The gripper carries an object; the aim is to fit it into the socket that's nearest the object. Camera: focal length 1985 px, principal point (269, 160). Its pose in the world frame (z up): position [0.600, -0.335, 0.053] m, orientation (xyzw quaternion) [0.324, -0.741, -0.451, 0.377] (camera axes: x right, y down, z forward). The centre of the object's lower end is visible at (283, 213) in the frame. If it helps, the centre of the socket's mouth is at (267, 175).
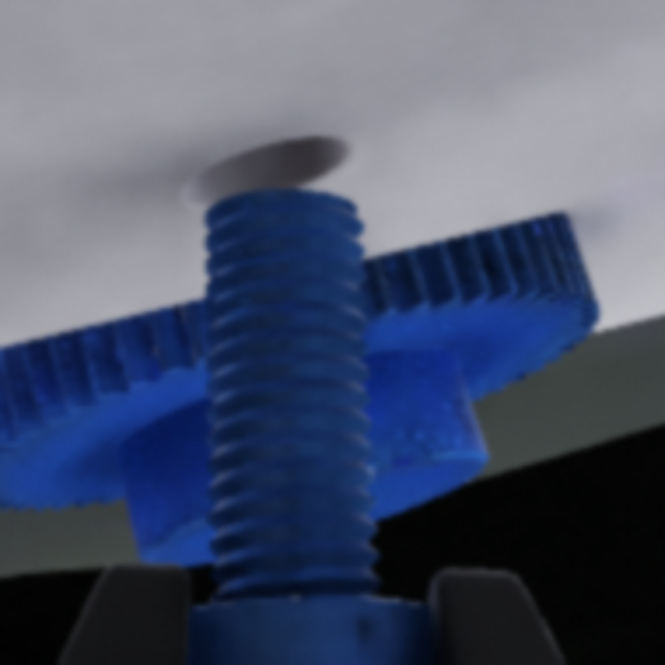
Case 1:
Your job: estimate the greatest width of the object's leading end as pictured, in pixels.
160
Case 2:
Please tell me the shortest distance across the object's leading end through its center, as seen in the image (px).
49
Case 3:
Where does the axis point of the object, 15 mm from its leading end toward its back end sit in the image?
(294, 506)
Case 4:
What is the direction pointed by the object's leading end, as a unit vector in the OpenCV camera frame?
[-0.03, -0.94, 0.33]
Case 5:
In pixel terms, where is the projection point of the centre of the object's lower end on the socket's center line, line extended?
(288, 247)
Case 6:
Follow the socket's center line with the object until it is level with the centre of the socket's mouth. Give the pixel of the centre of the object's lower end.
(261, 138)
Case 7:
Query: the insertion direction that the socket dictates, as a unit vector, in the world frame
[0.00, 0.00, -1.00]
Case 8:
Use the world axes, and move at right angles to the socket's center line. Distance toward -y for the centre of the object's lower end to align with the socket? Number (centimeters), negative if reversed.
-0.31
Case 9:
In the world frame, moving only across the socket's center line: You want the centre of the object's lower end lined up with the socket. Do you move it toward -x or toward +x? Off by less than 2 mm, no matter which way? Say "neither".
-x
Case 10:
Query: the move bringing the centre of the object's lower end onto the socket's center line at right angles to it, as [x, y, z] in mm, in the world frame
[-5.6, 3.1, 0.0]
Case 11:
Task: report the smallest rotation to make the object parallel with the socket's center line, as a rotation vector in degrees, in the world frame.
[11, -8, 0]
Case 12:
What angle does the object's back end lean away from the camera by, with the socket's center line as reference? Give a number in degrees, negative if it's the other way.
-2
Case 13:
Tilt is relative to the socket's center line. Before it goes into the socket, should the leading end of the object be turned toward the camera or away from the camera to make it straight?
toward
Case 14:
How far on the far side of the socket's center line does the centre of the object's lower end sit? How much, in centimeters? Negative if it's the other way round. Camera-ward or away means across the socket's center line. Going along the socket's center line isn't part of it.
-0.64
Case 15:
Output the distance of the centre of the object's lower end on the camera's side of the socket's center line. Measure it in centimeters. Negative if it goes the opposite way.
+0.64
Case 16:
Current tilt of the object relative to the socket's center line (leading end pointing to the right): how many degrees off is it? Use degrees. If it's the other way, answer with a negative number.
+14
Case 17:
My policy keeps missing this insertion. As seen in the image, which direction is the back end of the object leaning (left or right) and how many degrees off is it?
Left, 14 degrees
